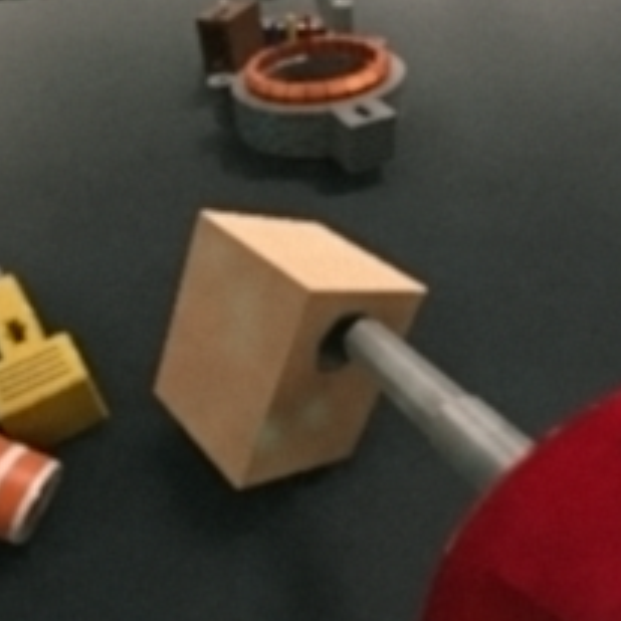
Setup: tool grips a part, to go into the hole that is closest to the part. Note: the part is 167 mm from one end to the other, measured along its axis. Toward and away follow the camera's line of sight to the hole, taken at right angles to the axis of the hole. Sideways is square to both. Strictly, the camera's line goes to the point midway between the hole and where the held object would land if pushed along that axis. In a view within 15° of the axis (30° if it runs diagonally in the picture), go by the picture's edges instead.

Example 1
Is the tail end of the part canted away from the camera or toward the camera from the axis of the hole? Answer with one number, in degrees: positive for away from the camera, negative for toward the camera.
-20
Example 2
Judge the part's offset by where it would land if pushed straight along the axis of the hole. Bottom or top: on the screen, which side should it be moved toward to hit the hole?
bottom
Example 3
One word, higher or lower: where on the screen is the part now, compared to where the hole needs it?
higher
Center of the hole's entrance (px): (342, 342)
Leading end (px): (362, 338)
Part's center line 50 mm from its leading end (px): (499, 462)
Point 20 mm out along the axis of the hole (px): (402, 387)
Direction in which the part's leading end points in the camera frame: [-0.34, -0.45, 0.83]
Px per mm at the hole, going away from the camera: 2.2
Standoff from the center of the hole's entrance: 4.4 mm
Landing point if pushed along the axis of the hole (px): (350, 329)
